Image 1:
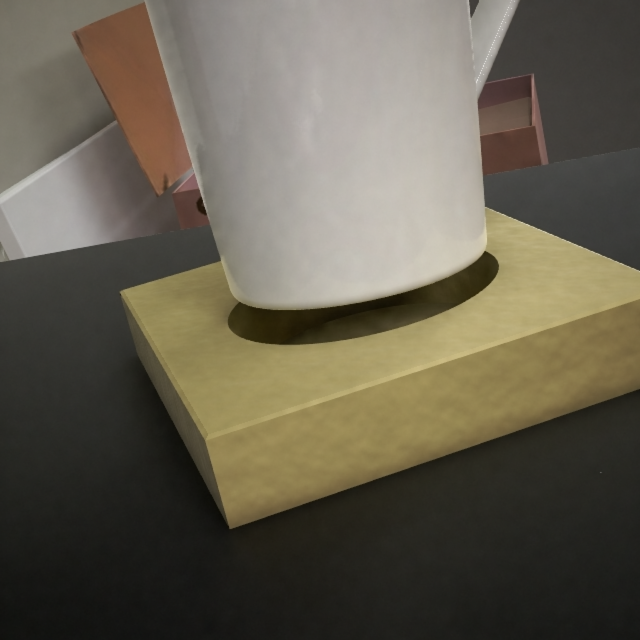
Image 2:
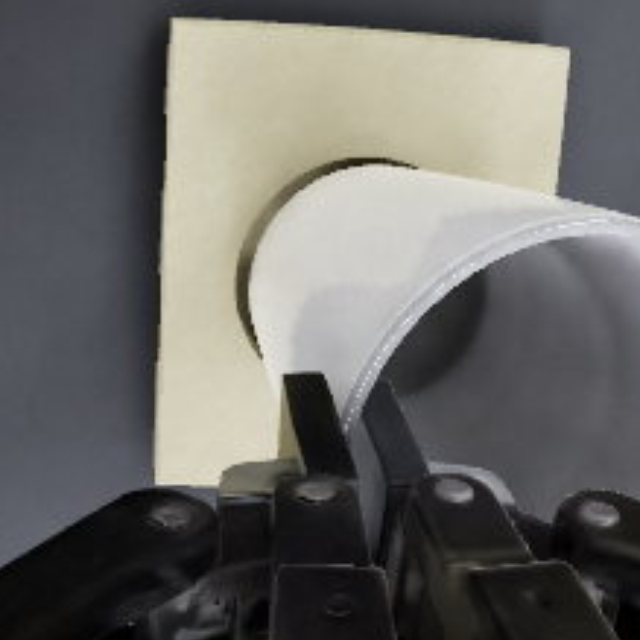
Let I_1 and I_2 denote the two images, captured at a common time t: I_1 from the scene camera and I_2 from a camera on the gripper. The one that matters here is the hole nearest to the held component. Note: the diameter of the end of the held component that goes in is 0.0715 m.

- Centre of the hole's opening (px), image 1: (361, 290)
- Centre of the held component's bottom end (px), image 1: (359, 269)
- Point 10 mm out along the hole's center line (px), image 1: (354, 254)
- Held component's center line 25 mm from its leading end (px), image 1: (341, 177)
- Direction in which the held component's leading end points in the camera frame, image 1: [0.19, 0.94, 0.27]
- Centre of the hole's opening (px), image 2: (363, 284)
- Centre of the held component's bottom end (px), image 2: (369, 286)
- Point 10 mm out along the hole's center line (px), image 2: (370, 294)
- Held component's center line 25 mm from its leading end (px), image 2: (395, 309)
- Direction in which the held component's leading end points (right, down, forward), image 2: [-0.11, -0.27, 0.96]
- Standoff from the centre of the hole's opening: 5.4 mm
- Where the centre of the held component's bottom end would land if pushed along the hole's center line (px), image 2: (365, 281)
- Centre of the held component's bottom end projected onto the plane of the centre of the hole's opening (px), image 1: (363, 288)
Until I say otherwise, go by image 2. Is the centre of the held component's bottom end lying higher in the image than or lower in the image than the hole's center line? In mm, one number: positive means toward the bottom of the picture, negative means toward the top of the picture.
-0.8
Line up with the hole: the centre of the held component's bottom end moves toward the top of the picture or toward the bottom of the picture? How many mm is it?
0.8 mm down
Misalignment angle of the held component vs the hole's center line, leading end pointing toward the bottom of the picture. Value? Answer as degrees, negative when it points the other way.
2.0
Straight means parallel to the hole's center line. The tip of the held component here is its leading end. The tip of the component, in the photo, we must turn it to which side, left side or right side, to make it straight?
right
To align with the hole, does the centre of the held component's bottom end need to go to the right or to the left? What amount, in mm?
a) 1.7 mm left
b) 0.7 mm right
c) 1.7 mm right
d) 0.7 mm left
d
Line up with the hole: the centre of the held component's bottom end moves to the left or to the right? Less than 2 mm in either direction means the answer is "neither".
neither
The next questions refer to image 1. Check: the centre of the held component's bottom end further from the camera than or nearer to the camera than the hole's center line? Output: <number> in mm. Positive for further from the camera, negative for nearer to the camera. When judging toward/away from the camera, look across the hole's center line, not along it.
1.0
